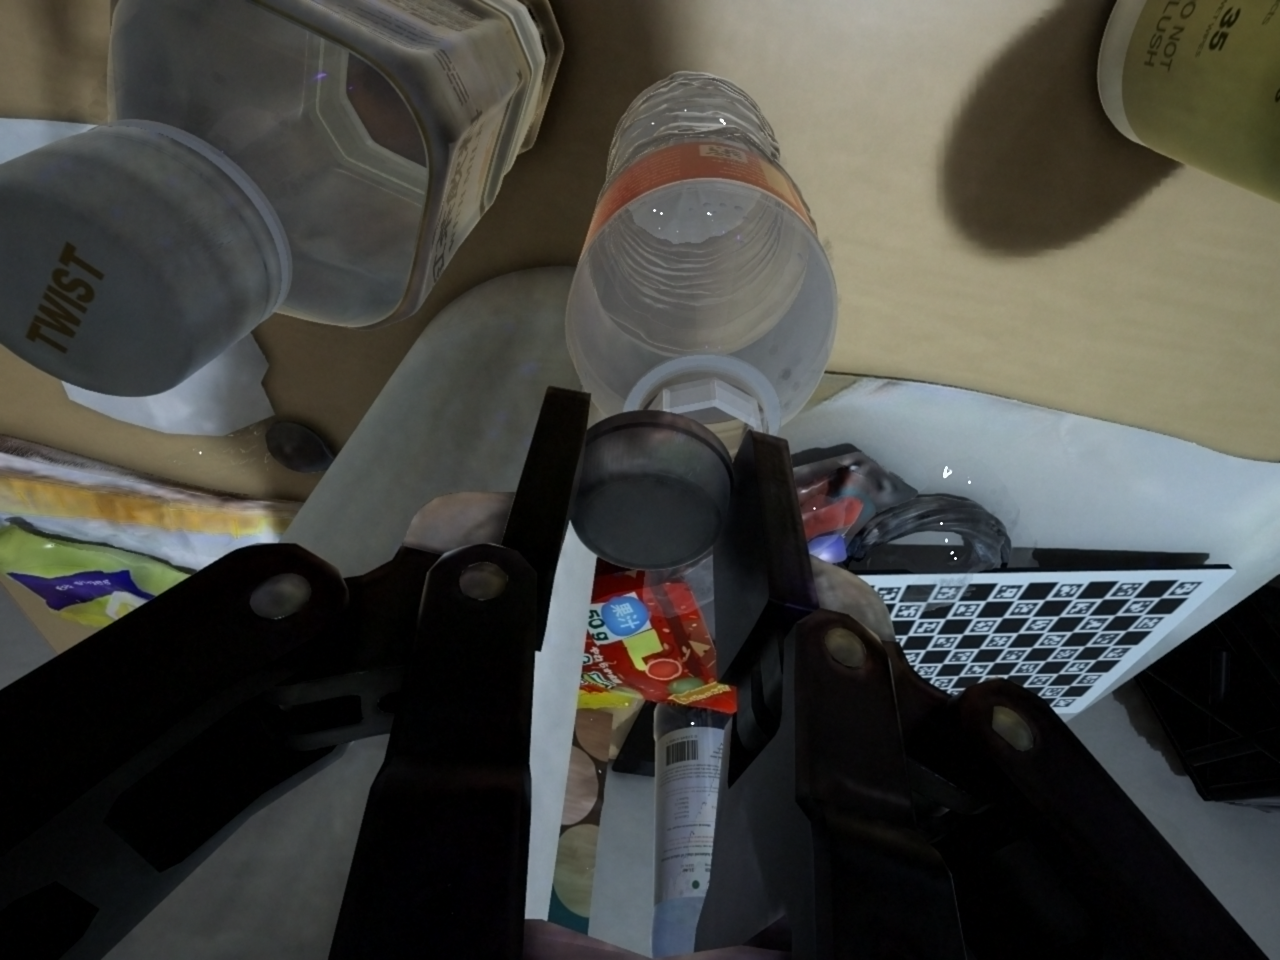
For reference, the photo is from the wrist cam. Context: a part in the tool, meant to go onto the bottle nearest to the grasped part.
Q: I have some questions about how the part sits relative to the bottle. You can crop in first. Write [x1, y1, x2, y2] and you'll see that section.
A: [470, 200, 880, 610]
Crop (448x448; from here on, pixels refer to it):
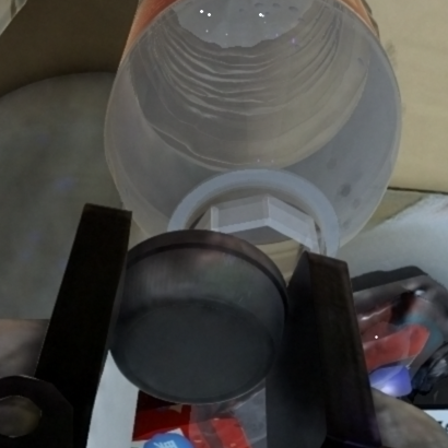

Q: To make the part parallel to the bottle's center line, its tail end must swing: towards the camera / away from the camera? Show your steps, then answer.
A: Leading end at (197, 301)
10 mm back along its center line: (193, 348)
If it were straight, that would be at (194, 345)
The difference has a component of 2.6 px away from the camera
At about 4.65 px/mm, that's 2.6 / 4.65 = 0.6 mm
Its tail end leans asin(0.6 / 10) = 3° that way, so its leading end points towards the camera
Answer: towards

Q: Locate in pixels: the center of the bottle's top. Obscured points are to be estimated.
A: (253, 278)

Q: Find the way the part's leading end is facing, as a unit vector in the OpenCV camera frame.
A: [0.07, -0.70, 0.71]

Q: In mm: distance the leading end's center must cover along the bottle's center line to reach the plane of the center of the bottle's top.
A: 6.5 mm

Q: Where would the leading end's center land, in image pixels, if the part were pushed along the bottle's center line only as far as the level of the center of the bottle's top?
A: (198, 276)
